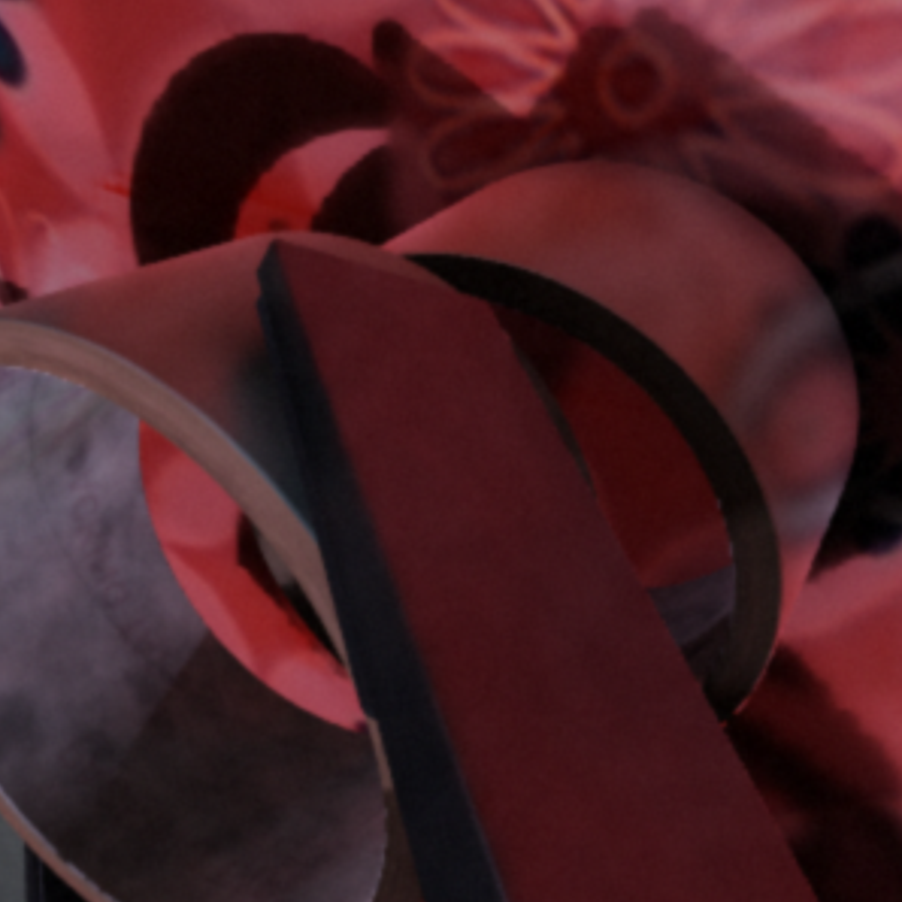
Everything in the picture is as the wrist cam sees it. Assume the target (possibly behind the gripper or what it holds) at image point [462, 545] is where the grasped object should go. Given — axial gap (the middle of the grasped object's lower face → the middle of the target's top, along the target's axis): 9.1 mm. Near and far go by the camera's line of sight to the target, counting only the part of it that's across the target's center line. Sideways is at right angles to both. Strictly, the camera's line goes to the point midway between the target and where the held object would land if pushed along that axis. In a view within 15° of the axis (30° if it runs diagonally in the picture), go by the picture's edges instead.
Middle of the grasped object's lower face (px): [325, 526]
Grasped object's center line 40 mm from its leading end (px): [140, 660]
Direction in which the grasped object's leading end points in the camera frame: [0.56, -0.42, 0.72]
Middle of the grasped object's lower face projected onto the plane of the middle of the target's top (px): [358, 497]
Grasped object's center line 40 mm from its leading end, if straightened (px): [140, 687]

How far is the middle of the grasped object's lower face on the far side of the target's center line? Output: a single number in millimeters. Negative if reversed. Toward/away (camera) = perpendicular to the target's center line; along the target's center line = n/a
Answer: 8.9

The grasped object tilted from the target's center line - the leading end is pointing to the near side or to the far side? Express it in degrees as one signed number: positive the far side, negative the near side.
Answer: 6

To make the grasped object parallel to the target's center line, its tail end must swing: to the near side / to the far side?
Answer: Far side

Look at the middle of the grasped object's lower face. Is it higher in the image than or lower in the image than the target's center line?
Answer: Higher

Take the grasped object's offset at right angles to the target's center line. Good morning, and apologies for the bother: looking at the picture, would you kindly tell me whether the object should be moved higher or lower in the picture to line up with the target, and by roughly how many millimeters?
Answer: Lower, by 16.4 mm

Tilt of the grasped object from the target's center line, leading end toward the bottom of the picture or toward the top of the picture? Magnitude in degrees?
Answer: Down, 3°

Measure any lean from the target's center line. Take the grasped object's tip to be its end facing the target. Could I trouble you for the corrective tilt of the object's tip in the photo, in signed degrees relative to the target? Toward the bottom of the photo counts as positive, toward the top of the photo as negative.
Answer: -3°
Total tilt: 7°
